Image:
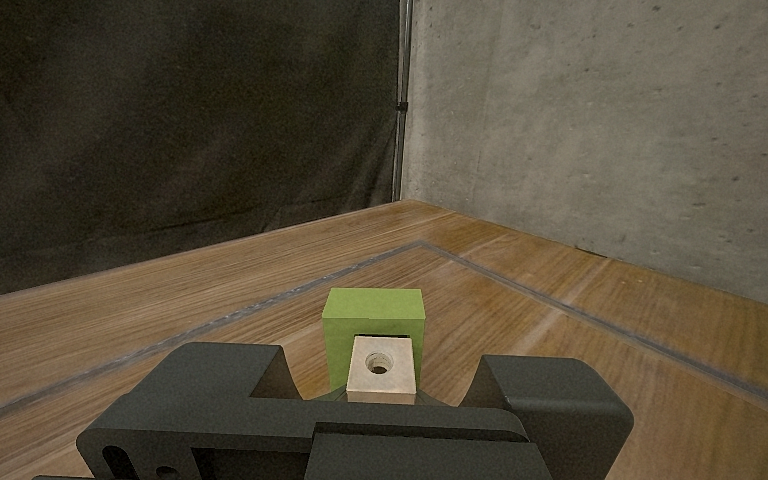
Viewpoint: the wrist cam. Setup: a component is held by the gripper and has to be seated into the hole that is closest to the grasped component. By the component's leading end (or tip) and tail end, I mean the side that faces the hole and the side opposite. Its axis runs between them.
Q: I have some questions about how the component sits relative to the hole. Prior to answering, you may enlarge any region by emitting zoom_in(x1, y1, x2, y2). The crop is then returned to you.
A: zoom_in(310, 280, 500, 470)
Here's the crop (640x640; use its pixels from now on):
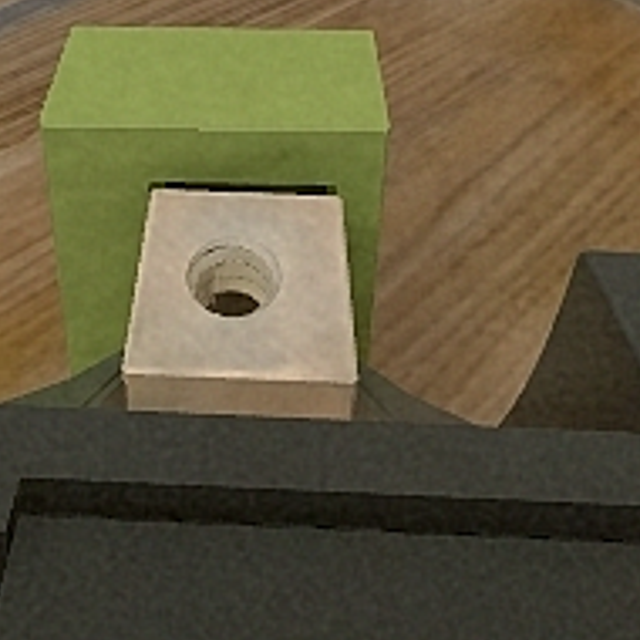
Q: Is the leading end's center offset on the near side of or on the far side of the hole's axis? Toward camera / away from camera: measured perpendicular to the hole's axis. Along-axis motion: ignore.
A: Near side
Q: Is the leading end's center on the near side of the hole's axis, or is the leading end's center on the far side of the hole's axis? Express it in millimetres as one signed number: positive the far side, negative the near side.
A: -6
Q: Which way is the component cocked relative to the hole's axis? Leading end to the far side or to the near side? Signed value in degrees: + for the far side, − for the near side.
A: -1
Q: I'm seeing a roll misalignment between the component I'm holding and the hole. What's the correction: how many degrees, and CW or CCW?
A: 2° CCW
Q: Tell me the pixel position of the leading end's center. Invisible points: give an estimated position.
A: (242, 324)
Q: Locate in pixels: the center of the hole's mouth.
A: (243, 317)
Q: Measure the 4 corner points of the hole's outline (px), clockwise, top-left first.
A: (147, 181), (338, 185), (324, 433), (163, 429)
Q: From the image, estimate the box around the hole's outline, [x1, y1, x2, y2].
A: [147, 181, 338, 433]
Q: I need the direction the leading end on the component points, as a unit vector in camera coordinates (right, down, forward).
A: [0.02, -0.43, 0.90]
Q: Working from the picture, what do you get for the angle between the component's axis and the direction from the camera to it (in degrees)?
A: 53
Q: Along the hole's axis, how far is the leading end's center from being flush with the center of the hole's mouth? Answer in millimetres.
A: 6 mm
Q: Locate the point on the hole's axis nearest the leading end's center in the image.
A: (242, 347)
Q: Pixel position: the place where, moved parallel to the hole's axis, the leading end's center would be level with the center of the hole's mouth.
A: (243, 295)
